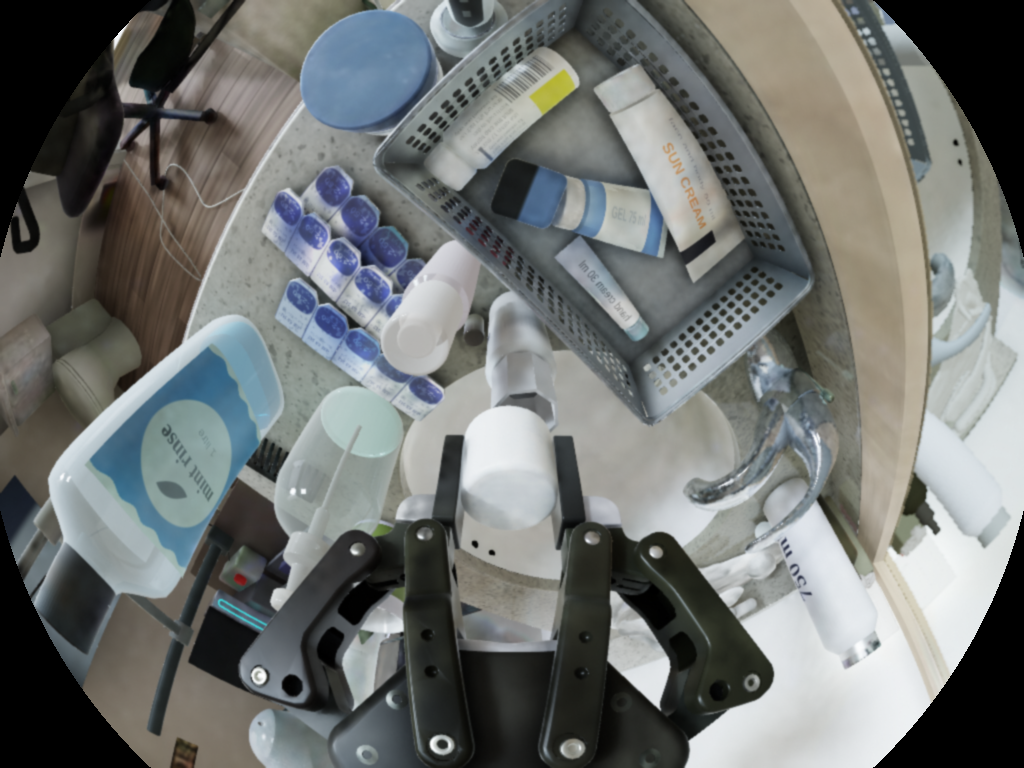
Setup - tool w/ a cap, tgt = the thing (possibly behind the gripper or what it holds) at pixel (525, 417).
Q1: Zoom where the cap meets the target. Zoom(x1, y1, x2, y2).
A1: zoom(370, 370, 570, 570)
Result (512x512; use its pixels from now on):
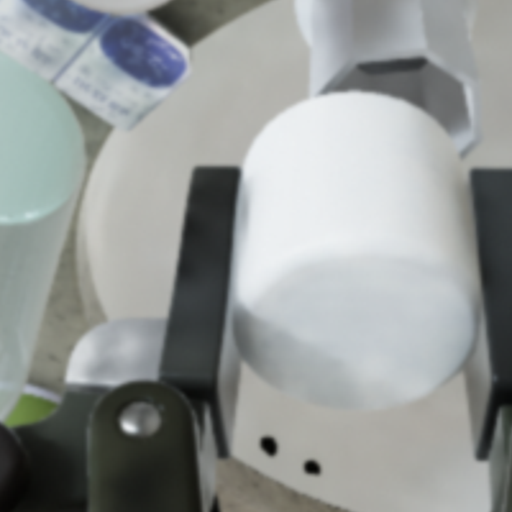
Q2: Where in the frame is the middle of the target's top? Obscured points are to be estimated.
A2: (397, 122)
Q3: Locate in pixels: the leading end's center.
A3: (352, 178)
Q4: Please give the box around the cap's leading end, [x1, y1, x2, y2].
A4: [244, 87, 460, 257]
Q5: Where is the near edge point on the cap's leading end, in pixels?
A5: (346, 86)
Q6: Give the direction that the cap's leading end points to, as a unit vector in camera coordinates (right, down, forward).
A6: [-0.03, -0.48, 0.88]
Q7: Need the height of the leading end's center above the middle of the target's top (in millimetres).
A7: 6.8 mm
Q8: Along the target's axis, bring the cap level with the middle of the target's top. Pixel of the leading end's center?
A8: (352, 151)
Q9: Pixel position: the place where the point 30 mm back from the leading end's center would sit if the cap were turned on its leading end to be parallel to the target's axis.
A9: (355, 324)
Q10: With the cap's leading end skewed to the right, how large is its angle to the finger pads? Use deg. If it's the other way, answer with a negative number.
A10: -1
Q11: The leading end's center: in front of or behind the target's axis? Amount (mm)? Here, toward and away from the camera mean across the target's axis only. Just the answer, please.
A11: behind, 5.3 mm
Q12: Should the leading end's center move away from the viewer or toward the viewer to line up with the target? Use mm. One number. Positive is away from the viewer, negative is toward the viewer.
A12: -5.3
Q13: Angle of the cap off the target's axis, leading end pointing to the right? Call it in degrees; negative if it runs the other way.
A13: -1
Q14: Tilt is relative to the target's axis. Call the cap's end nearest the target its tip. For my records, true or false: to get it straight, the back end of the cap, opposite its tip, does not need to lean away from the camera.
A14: False
